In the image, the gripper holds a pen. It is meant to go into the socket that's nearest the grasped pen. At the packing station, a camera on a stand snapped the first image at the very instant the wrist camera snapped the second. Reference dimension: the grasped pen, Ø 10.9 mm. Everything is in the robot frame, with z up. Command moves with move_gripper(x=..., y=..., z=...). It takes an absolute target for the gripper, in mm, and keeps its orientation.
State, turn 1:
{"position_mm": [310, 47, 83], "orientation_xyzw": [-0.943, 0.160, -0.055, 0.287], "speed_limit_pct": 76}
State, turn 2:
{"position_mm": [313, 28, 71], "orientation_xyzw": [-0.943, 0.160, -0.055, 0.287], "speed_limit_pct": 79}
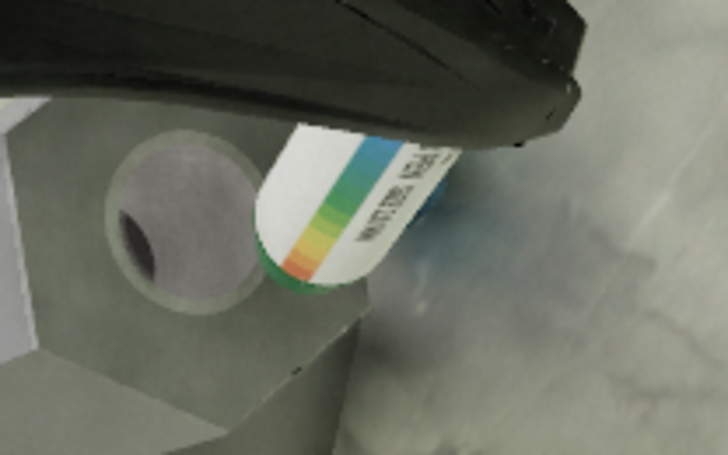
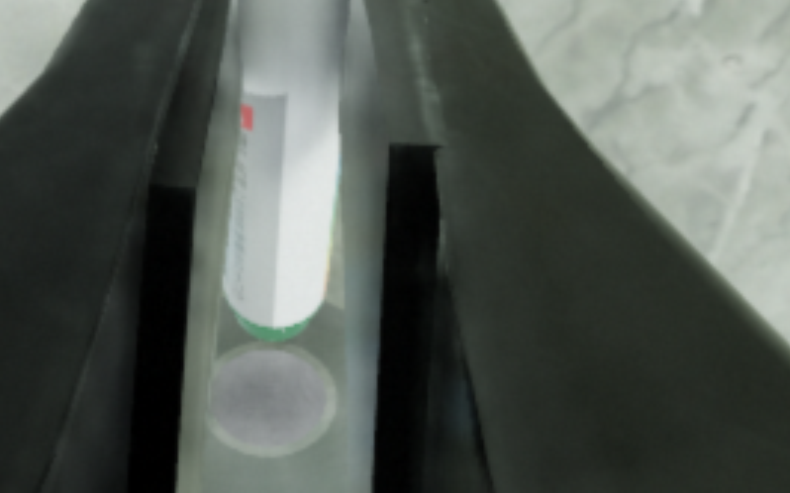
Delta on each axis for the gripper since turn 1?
[3, -19, -12]
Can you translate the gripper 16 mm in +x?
move_gripper(x=329, y=28, z=71)
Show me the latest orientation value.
[-0.943, 0.160, -0.055, 0.287]
